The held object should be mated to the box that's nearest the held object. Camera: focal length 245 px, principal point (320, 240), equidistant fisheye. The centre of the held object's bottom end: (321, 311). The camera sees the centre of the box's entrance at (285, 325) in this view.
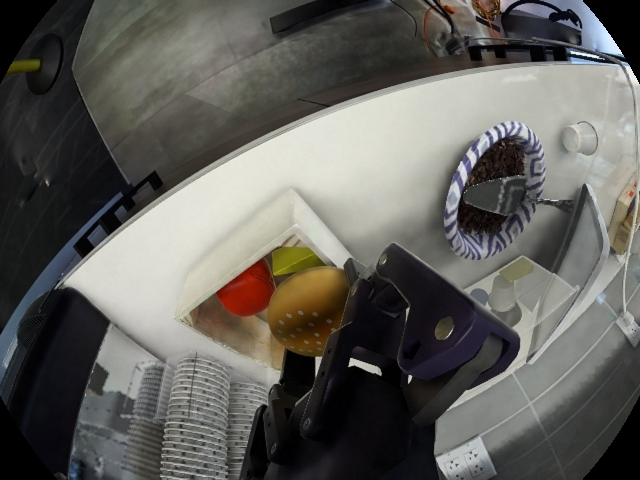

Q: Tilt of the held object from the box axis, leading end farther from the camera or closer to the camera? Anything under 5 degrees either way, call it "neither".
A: farther
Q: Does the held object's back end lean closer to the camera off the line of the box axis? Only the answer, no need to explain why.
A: yes
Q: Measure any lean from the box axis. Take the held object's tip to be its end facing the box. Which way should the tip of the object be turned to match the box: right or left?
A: Left
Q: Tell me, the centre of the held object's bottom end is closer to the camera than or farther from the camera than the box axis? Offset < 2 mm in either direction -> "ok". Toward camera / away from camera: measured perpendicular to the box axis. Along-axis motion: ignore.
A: closer
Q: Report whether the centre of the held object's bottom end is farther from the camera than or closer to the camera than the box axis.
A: closer
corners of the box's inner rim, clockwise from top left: (179, 319), (295, 233), (383, 321), (280, 372)
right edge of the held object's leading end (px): (371, 304)
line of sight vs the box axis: 54 degrees
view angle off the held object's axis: 38 degrees
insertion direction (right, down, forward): [-0.16, -0.55, 0.82]
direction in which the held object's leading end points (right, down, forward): [-0.11, -0.36, 0.93]
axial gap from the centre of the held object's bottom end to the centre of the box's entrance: 19.2 mm
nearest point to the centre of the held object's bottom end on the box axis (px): (286, 345)
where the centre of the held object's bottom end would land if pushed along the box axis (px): (316, 290)
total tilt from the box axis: 13 degrees
